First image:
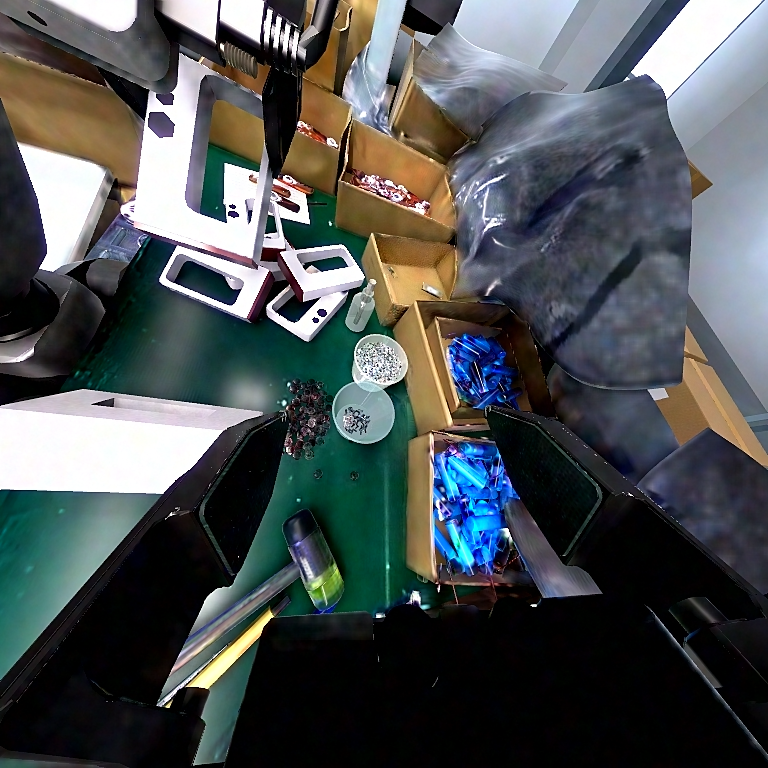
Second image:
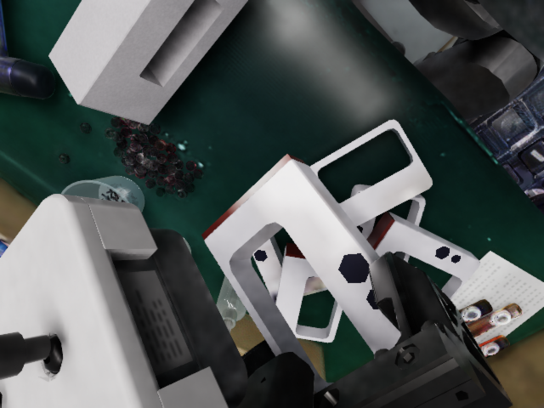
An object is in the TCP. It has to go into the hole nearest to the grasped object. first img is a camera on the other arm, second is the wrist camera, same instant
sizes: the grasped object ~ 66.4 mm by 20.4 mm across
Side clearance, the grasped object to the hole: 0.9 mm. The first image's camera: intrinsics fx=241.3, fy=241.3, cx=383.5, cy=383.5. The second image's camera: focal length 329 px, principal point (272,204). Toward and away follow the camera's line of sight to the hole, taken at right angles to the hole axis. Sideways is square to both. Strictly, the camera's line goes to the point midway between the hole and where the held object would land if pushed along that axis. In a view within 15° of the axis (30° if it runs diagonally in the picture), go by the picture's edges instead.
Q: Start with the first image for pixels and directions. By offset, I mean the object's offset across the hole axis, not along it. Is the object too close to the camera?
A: Yes.
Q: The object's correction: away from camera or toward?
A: Away from the camera.
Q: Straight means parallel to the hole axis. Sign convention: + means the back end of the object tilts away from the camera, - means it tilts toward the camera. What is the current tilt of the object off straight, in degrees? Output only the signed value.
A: -4
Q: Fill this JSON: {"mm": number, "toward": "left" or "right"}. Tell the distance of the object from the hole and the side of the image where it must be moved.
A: {"mm": 11.8, "toward": "left"}
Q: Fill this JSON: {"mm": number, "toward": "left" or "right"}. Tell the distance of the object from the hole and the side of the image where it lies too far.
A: {"mm": 11.8, "toward": "right"}
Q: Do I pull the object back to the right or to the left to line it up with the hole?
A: left
